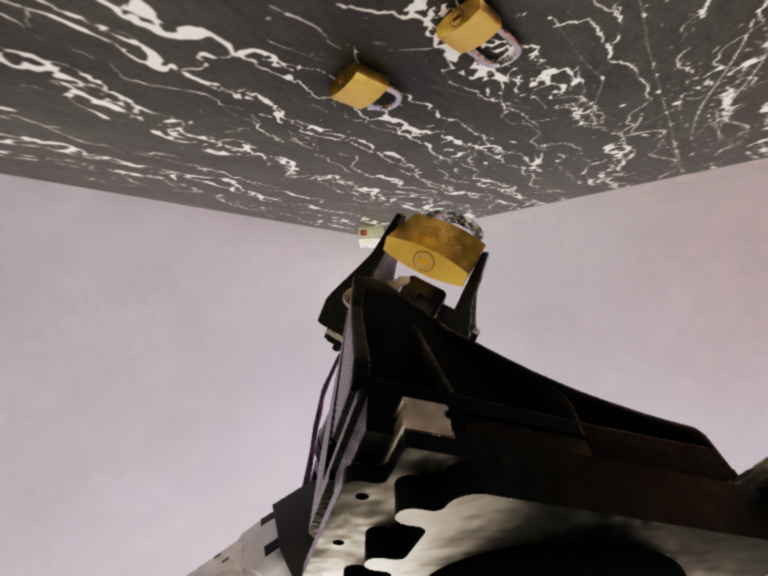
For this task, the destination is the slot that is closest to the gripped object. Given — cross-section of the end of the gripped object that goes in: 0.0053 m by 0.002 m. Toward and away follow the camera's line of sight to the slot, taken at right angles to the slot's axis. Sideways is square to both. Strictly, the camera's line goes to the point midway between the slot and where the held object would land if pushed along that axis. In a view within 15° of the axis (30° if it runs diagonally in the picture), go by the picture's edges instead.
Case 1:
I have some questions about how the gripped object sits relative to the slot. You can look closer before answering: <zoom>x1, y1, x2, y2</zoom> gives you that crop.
<zoom>360, 220, 460, 320</zoom>
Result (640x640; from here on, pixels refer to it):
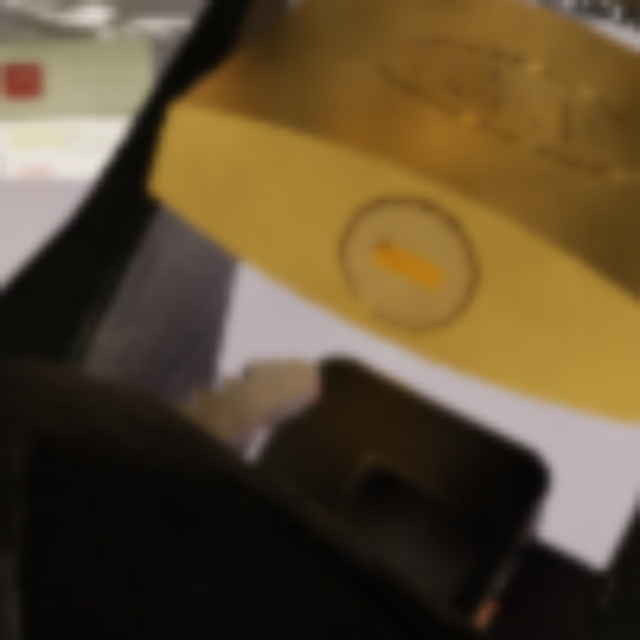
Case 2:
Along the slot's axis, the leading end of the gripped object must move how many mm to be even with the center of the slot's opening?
22.2 mm
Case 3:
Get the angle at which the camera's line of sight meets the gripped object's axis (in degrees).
36.0 degrees
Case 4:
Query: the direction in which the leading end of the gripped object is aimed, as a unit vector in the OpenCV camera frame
[0.56, -0.31, 0.77]
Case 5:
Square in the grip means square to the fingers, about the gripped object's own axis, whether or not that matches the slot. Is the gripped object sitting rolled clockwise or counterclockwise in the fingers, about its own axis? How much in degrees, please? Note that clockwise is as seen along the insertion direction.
Hard to tell from this view: probably between 12.0 degrees clockwise and 15.0 degrees counterclockwise. I'd look again from closer, or from another side.
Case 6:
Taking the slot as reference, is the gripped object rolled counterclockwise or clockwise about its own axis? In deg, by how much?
Can't tell exactly from this view: probably between 8.0 degrees clockwise and 20.0 degrees counterclockwise. I'd look again from closer, or from another side.
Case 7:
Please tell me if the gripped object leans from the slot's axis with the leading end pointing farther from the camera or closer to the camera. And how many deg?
farther, 1.8 degrees
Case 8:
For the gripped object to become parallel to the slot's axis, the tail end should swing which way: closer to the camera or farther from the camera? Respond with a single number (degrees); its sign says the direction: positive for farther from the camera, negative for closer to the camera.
1.8
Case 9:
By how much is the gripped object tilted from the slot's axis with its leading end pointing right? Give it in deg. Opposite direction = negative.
10.7
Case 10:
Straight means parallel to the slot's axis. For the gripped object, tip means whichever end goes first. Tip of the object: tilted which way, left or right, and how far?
10.7° to the right
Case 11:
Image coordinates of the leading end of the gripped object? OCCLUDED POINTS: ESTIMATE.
(309, 372)
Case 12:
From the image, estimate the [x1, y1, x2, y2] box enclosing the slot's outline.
[369, 237, 445, 292]
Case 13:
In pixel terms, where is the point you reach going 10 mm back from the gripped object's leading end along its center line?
(237, 413)
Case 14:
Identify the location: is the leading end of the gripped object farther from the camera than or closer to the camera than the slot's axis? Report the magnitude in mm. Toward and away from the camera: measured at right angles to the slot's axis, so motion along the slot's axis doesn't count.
closer, 1.6 mm
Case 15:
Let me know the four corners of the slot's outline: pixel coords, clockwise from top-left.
(377, 237), (445, 269), (437, 292), (369, 261)
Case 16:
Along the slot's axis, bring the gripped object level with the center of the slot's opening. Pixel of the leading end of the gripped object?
(418, 252)
